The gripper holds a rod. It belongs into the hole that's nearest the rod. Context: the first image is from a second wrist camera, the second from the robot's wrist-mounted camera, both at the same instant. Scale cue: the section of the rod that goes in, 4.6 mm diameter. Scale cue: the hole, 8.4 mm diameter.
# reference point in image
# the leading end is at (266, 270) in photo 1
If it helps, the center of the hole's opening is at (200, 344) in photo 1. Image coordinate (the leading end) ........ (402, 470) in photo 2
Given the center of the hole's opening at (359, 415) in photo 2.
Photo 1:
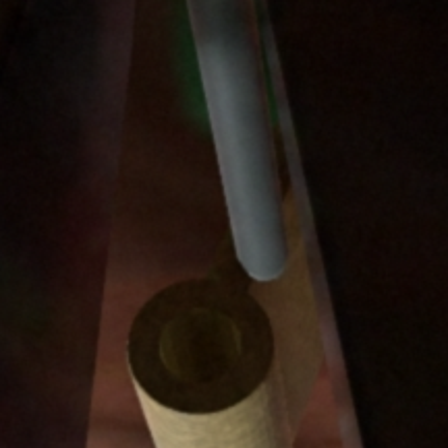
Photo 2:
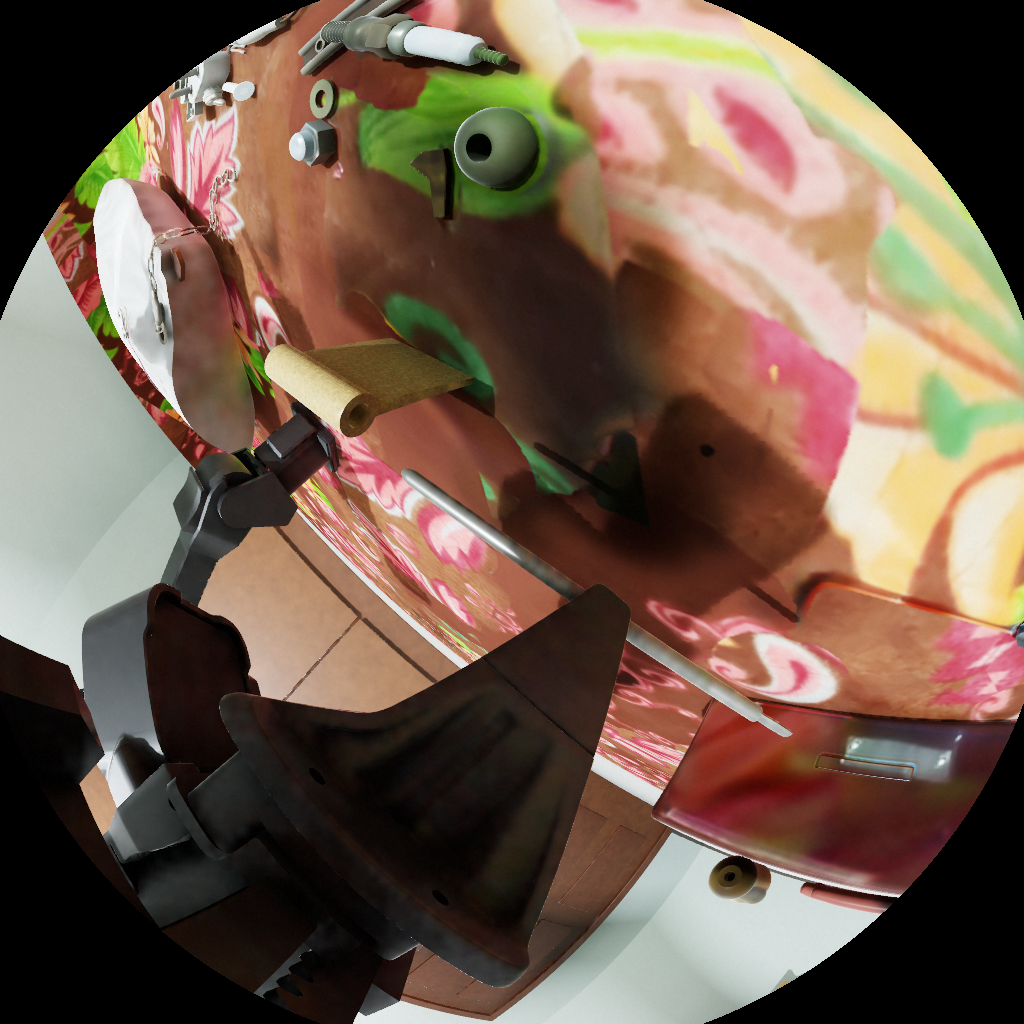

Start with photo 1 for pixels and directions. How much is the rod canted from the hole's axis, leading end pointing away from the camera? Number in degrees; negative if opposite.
0
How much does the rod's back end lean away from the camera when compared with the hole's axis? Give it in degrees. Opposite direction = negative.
0
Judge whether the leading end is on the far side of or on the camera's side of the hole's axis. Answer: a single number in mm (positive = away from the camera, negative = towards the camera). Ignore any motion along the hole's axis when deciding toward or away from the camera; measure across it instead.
-4
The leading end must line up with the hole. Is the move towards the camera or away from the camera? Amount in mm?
Away, 4 mm
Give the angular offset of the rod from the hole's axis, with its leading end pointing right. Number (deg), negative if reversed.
0
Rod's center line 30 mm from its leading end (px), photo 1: (235, 91)
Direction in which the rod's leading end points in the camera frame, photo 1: [0.17, 0.57, 0.80]
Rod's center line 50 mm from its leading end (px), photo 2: (545, 573)
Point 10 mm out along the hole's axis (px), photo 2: (379, 429)
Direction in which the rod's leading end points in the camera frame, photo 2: [-0.80, -0.54, 0.26]
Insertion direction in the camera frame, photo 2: [-0.80, -0.54, 0.25]
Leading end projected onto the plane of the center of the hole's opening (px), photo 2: (358, 438)
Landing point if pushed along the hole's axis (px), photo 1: (281, 365)
